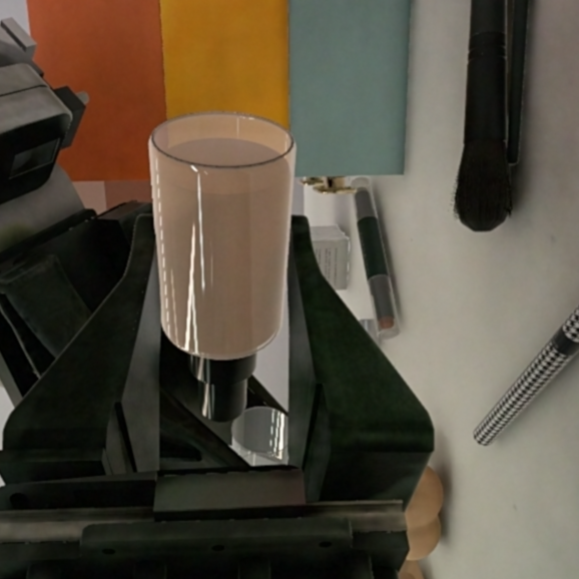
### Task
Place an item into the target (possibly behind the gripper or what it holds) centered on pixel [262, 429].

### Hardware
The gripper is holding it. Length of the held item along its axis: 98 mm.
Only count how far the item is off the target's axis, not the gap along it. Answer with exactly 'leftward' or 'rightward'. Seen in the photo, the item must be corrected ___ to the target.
rightward

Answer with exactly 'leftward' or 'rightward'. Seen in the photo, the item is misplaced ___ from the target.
leftward

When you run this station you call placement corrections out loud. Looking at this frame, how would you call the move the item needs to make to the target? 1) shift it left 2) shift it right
2

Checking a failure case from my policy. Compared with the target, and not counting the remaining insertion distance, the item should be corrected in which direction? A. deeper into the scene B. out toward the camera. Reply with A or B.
A

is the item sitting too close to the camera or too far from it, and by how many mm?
too close to the camera, 2 mm
